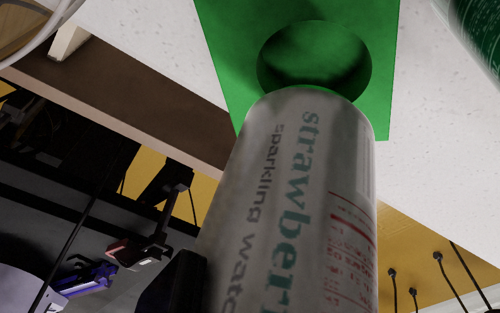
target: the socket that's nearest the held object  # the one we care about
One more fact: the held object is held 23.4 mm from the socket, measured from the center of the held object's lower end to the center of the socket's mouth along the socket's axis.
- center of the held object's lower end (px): (311, 120)
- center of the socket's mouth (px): (313, 72)
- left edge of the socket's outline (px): (256, 73)
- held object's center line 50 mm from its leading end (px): (289, 235)
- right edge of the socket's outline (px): (371, 71)
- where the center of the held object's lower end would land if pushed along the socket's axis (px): (310, 88)
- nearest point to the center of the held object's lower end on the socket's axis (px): (314, 103)
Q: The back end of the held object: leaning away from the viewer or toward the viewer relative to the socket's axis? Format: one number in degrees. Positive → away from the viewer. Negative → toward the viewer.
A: 5
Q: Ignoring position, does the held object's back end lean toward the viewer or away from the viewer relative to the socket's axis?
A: away
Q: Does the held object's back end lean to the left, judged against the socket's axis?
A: yes
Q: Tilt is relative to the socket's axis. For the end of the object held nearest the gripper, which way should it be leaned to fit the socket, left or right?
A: right
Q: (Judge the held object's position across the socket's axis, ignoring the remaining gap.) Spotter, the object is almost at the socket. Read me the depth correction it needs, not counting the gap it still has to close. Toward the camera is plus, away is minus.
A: +10.3 mm
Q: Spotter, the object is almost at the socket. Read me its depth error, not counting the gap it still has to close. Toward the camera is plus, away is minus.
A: -10.3 mm
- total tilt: 10°
